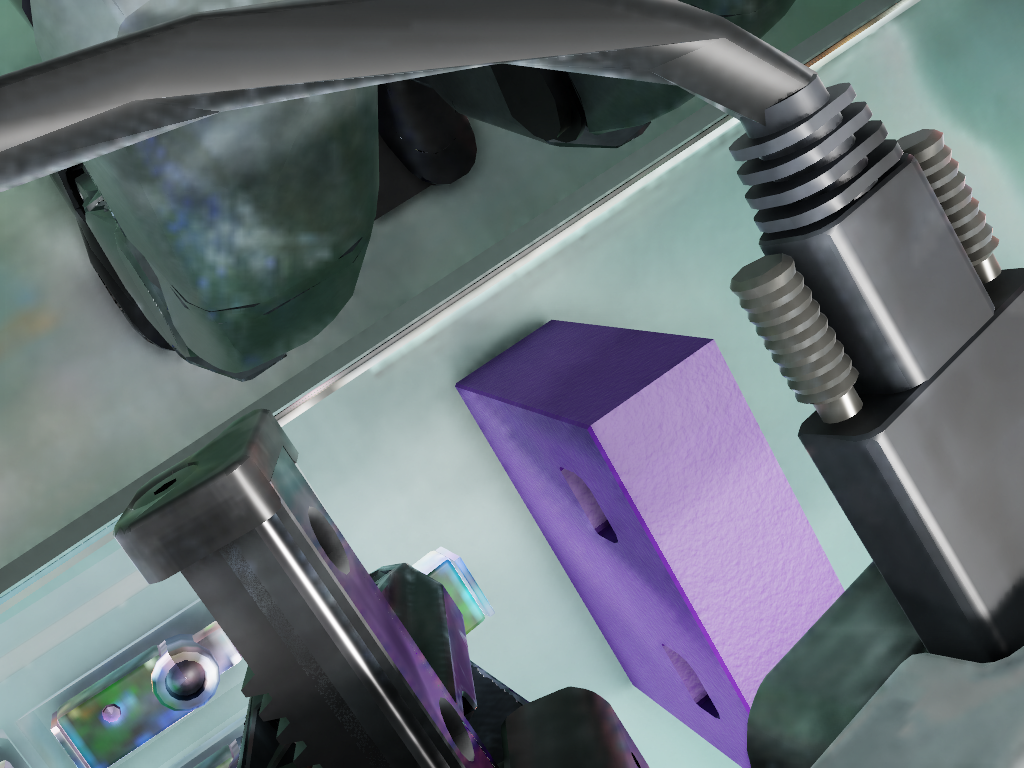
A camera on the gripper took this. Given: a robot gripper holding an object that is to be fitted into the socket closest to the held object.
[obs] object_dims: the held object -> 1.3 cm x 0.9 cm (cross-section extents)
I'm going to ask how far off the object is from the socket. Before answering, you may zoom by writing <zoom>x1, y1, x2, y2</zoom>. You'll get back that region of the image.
<zoom>350, 390, 670, 710</zoom>
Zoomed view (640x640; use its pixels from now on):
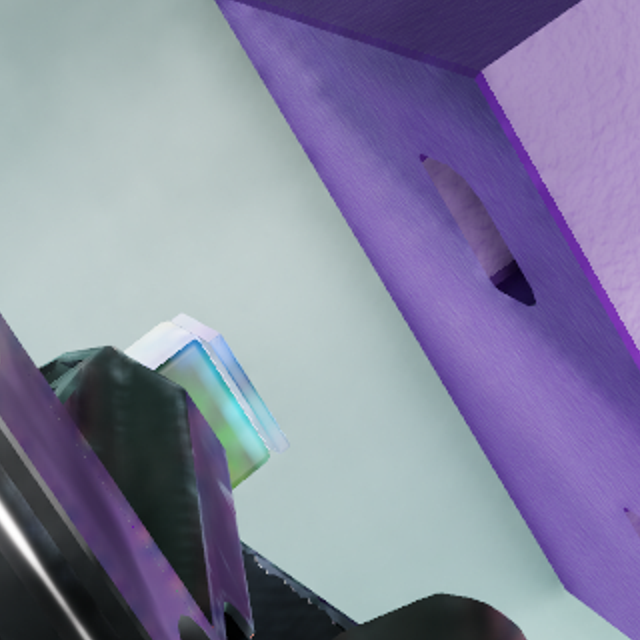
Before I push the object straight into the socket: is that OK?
No. Swing the object's back end 3 degrees up in the image and 4 degrees away from the camera, pivoting on its leading end. Twist it 3 degrees counterclockwise, as seen from its back end. Shift the object 0.0020 m down in the image and 0.0008 m away from the camera. Then slide it straight in.
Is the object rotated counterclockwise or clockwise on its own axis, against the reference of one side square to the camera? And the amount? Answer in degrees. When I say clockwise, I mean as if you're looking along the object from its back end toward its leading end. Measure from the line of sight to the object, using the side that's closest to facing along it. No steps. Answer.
Clockwise, 25 degrees
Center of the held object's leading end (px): (236, 378)
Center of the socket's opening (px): (480, 232)
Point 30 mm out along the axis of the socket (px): (184, 445)
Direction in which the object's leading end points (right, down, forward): [0.76, -0.56, 0.32]
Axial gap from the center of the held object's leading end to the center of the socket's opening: 0.0236 m
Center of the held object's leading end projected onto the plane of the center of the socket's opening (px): (468, 211)
